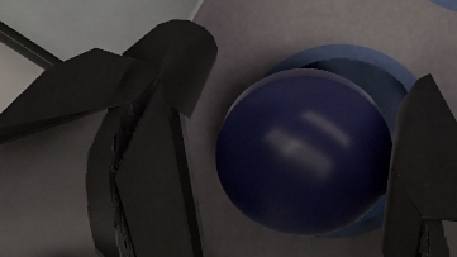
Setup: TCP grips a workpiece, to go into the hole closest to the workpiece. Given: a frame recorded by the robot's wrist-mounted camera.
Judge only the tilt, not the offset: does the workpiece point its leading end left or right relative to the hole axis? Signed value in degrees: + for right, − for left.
5

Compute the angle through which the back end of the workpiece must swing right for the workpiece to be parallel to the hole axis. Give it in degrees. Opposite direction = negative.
5

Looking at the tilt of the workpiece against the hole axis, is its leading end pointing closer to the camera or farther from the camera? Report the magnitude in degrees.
Closer, 6°

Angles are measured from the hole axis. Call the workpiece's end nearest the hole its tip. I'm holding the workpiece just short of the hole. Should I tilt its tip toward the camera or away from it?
Away from the camera.
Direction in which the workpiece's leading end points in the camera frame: [0.00, -0.42, 0.91]

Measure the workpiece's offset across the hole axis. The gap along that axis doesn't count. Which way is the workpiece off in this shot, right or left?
It's off to the left.
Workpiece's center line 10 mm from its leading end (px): (304, 170)
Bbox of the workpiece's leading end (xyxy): [221, 66, 386, 215]
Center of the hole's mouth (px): (337, 144)

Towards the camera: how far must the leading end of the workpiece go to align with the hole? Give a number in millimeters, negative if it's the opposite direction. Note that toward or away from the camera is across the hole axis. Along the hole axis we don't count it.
-3.8

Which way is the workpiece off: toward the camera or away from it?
Toward the camera, 3.8 mm.
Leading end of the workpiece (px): (304, 144)
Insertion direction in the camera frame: [-0.07, -0.30, 0.95]
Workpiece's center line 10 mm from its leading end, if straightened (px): (308, 162)
